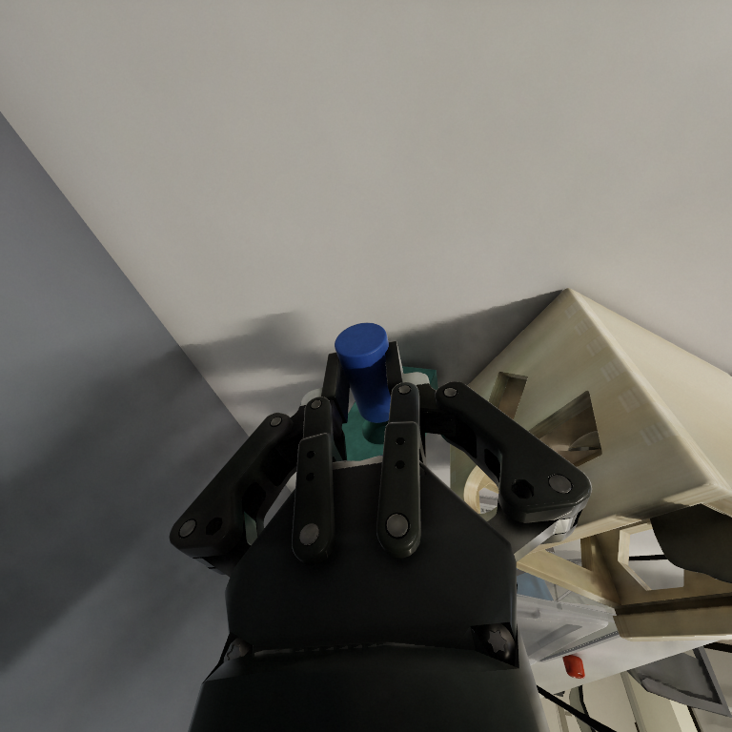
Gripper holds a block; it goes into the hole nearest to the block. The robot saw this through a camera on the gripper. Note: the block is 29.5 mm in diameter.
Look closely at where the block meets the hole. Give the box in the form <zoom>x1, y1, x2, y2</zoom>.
<zoom>310, 310, 510, 510</zoom>
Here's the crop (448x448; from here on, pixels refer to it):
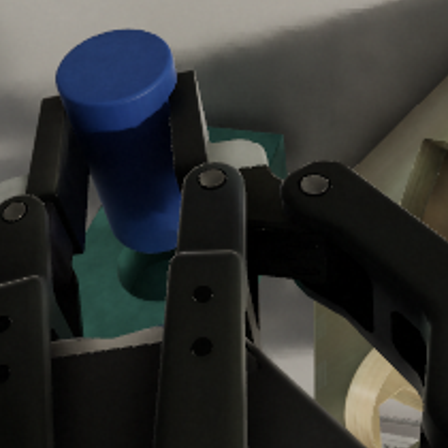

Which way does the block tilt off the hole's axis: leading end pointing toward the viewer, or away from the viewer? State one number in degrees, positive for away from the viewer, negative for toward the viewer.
+4.9

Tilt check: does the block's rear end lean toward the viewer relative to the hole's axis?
Yes

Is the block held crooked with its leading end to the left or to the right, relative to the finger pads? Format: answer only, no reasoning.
Left
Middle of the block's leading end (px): x=157, y=214
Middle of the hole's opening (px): x=162, y=261
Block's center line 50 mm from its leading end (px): x=121, y=93
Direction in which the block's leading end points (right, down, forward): [0.21, 0.71, 0.67]
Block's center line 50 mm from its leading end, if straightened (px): x=118, y=84
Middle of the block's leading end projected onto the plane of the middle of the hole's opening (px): x=170, y=259
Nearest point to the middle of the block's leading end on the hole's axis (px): x=148, y=217
